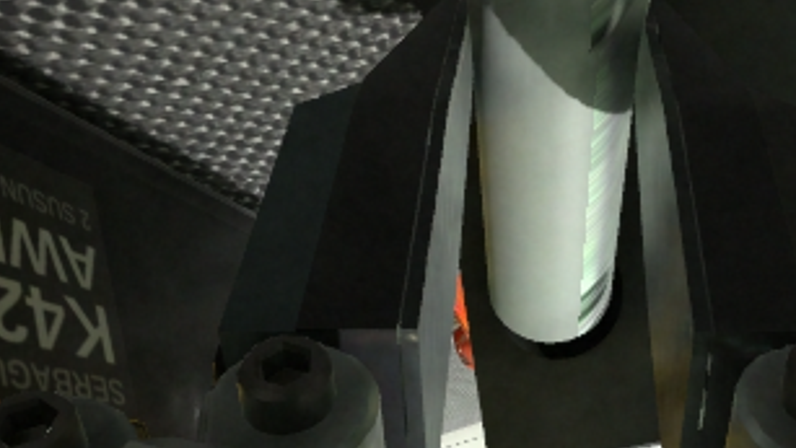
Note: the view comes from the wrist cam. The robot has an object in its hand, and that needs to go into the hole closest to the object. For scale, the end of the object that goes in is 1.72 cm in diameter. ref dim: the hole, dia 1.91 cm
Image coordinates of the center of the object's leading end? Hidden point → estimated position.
(549, 289)

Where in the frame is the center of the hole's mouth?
(558, 293)

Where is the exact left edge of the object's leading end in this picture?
(489, 285)

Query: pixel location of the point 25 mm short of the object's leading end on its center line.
(551, 196)

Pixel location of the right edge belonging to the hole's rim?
(623, 290)

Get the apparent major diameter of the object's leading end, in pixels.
121

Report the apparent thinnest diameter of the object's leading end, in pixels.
107

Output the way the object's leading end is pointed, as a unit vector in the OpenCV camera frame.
[-0.02, 0.56, 0.83]

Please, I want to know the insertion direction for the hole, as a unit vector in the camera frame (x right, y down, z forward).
[0.23, 0.29, 0.93]

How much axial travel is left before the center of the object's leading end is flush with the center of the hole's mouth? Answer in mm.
5.3 mm

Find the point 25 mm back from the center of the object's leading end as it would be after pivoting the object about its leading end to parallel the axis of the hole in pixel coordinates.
(501, 252)

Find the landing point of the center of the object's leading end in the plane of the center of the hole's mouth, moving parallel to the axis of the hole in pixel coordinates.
(558, 296)

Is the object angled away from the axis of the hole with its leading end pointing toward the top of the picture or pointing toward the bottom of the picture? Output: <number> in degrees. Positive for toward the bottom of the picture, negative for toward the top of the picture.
+16.7

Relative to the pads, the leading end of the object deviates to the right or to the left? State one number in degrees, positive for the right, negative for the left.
+0.7

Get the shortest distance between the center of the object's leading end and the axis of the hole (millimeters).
0.4
